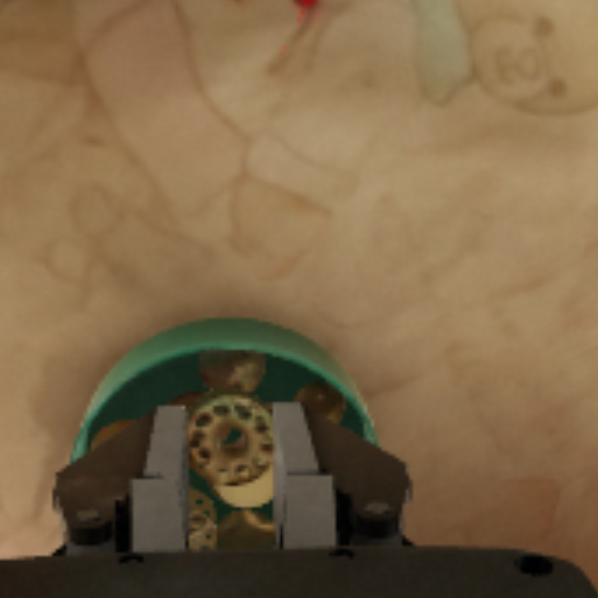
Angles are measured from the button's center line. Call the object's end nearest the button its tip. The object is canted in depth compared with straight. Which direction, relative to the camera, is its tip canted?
Away from the camera
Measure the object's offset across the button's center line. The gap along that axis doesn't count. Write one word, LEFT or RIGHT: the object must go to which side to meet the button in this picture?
RIGHT
